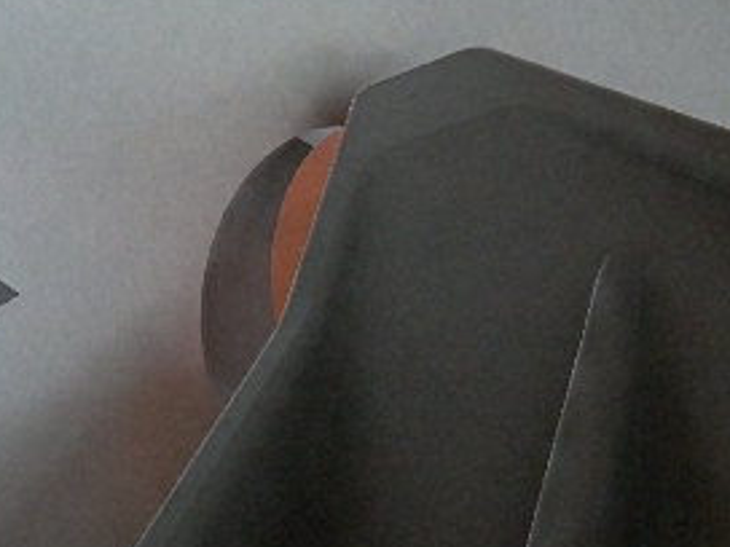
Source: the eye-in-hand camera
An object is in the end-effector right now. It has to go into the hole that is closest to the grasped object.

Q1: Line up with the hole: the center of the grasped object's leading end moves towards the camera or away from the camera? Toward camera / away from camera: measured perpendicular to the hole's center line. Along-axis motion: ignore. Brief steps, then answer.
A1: Leading end at (375, 273), hole at (338, 302)
Gap along the axis ≈ 2.8 mm
Pushed straight in, it lands at (352, 271)
Its miss has a component of 11.2 px away from the camera
Scale that way ≈ 7.92 px/mm
Offset = 11.2 / 7.92 = 1.4 mm
So: towards
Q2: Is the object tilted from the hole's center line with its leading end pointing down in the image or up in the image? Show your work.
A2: Leading end at (375, 273)
10 mm back along its center line: (468, 274)
If it were straight, that would be at (462, 281)
The difference has a component of 7.5 px up in the image
At about 11.99 px/mm, that's 7.5 / 11.99 = 0.6 mm
Its tail end leans asin(0.6 / 10) = 3° that way, so its leading end points down in the image
So: down
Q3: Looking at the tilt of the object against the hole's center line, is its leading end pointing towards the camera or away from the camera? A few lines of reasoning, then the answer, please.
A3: If it were straight, the object would be seen about 46° from end-on
It's seen about 51° from end-on
Its tail end leans 51 - 46 = 5° away from the camera, so its leading end points towards the camera
So: towards
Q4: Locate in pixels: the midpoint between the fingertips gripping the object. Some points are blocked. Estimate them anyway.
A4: (503, 176)
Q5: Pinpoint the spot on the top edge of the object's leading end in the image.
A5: (383, 122)
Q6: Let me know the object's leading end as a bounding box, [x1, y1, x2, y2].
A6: [269, 120, 463, 427]
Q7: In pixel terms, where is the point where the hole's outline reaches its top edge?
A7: (356, 129)
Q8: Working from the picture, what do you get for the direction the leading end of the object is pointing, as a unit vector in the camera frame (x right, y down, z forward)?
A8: [-0.80, 0.02, 0.60]
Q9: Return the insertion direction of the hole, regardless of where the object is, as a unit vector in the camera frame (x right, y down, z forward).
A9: [-0.74, -0.03, 0.67]
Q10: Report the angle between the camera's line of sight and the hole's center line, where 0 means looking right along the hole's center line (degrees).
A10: 45°
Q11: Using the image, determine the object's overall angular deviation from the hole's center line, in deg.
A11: 6°
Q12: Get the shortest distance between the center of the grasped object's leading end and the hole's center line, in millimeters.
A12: 3.2 mm
